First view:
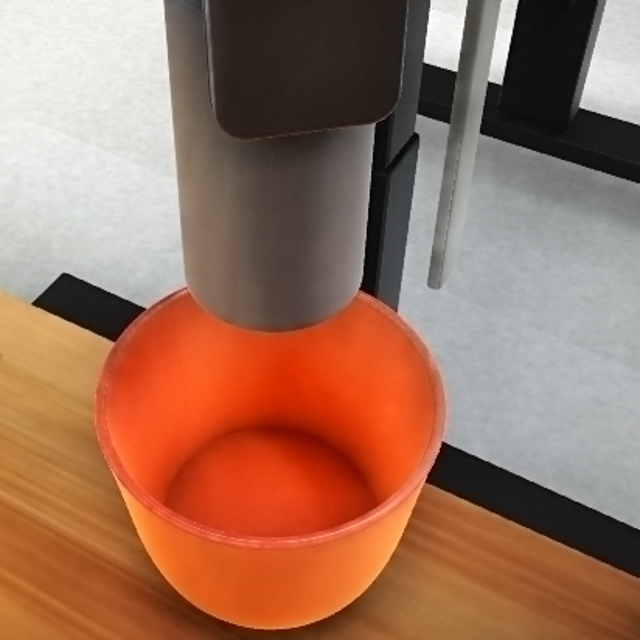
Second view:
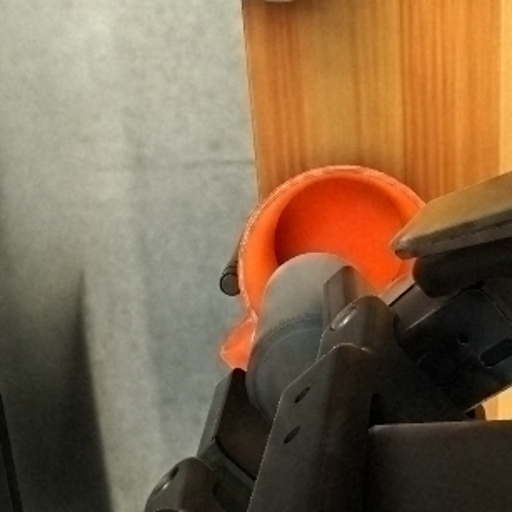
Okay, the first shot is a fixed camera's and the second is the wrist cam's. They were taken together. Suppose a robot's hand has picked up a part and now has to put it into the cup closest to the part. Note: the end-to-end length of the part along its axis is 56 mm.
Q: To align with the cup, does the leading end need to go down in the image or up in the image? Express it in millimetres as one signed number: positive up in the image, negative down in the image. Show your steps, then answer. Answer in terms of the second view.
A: Leading end at (318, 306), cup at (343, 273)
Gap along the axis ≈ 20.3 mm
Pushed straight in, it lands at (317, 286)
Its miss has a component of 12.9 px down in the image
Scale that way ≈ 3.52 px/mm
Offset = 12.9 / 3.52 = 3.7 mm
=> 3.7
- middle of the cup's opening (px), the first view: (268, 390)
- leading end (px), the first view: (273, 269)
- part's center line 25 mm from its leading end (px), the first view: (273, 142)
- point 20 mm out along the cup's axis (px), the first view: (268, 308)
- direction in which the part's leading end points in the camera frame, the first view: [0.04, 0.72, 0.69]
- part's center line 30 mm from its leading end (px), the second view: (317, 344)
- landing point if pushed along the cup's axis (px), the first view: (272, 353)
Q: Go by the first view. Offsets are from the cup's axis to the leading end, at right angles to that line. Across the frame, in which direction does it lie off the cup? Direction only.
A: right
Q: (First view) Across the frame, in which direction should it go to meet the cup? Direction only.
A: left
